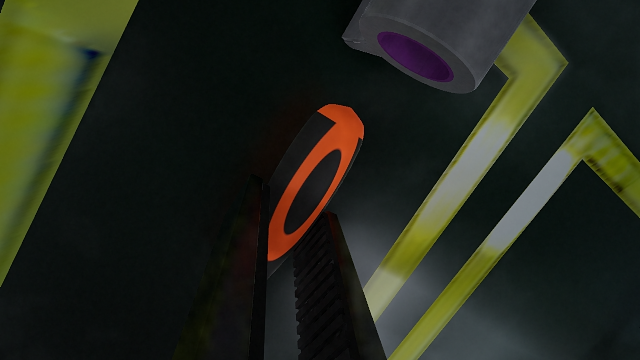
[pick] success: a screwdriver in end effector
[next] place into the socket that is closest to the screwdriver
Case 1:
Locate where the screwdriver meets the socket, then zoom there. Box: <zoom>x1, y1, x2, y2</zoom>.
<zoom>150, 0, 500, 350</zoom>
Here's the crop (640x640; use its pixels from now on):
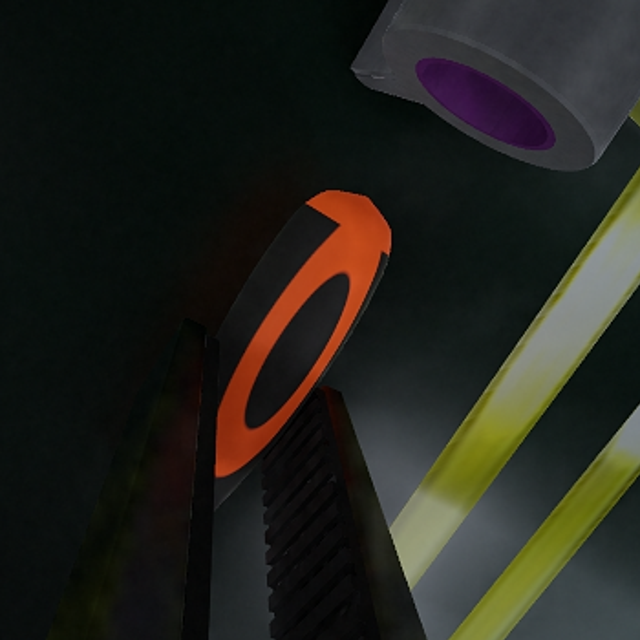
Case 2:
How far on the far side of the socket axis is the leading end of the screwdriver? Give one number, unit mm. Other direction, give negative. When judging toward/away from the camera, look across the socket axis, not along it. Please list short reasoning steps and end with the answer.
Leading end at (367, 197), socket at (483, 106)
Gap along the axis ≈ 20.8 mm
Pushed straight in, it lands at (430, 94)
Its miss has a component of 16.8 px away from the camera
Scale that way ≈ 1.83 px/mm
Offset = 16.8 / 1.83 = 9.2 mm
=> 9.2
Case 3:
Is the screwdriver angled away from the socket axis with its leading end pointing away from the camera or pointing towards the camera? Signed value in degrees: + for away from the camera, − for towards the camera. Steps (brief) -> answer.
If it were straight, the screwdriver would be seen about 86° from end-on
It's seen about 85° from end-on
Its rear end leans 86 - 85 = 1° towards the camera, so its leading end points away from the camera
=> 1
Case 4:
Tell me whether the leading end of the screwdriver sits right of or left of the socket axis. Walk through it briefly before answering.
Leading end at (367, 197), socket at (483, 106)
Gap along the axis ≈ 20.8 mm
Pushed straight in, it lands at (430, 94)
Its miss has a component of 51.7 px left
Scale that way ≈ 5.9 px/mm
Offset = 51.7 / 5.9 = 8.8 mm
=> Left
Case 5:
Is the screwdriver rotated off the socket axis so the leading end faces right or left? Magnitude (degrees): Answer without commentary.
0 deg
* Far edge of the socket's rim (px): (469, 122)
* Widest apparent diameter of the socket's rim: 143 px
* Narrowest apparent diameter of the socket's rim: 47 px
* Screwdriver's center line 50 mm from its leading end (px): (232, 415)
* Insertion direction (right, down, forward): [0.52, -0.84, -0.18]
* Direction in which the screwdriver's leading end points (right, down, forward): [0.52, -0.83, -0.17]
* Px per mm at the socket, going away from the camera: 2.1
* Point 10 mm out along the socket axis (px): (448, 162)
